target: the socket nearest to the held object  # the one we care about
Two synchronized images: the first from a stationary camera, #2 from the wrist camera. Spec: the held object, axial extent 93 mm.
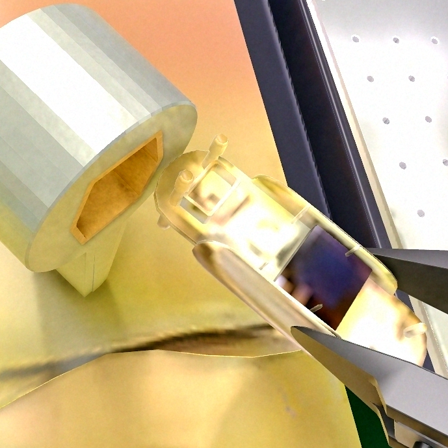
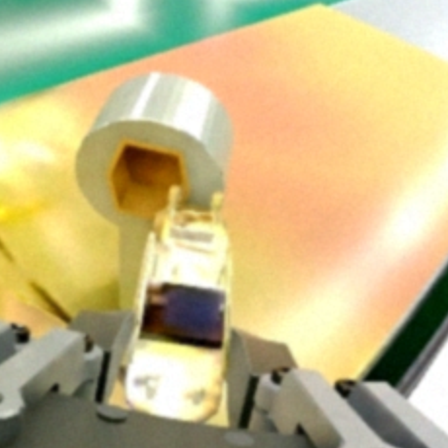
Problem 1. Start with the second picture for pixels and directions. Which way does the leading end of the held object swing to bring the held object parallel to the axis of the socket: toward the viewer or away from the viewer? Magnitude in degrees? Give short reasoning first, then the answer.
If it were straight, the held object would be seen about 42° from end-on
It's seen about 43° from end-on
Its rear end leans 43 - 42 = 1° away from the viewer, so its leading end points toward the viewer
Final answer: away, 1°
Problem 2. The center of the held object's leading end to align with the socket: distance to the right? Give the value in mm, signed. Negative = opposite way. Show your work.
Leading end at x=193, y=206, socket at x=147, y=183
Gap along the axis ≈ 1.1 mm
Pushed straight in, it lands at x=193, y=205
Its miss has a component of 50.3 px to the right
Scale that way ≈ 2.55 px/mm
Offset = 50.3 / 2.55 = 19.7 mm
Final answer: -19.7
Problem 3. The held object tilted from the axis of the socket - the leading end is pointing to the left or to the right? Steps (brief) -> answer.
Leading end at x=193, y=206
50 mm back along its center line: x=182, y=308
If it were straight, that would be at x=167, y=303
The difference has a component of 15.8 px to the right
At about 3.07 px/mm, that's 15.8 / 3.07 = 5.1 mm
Its rear end leans asin(5.1 / 50) = 6° that way, so its leading end points to the left
Final answer: left
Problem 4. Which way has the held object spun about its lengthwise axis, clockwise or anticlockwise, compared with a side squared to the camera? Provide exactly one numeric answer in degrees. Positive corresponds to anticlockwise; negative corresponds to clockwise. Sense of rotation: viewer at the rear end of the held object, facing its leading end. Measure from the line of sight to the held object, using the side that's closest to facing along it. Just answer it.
-4
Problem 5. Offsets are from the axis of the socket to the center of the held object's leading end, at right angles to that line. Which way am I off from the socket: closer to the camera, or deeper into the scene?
Deeper into the scene.
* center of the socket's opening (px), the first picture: x=118, y=191
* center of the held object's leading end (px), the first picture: x=167, y=165
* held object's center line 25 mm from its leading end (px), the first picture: x=234, y=219
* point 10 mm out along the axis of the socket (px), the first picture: x=145, y=217
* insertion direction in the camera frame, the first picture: [-0.72, -0.69, 0.09]
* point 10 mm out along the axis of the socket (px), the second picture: x=141, y=199
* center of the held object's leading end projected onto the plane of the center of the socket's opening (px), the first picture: x=165, y=163
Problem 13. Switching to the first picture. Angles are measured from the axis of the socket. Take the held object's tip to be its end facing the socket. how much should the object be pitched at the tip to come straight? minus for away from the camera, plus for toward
-4°
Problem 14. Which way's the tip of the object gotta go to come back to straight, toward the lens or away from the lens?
Away
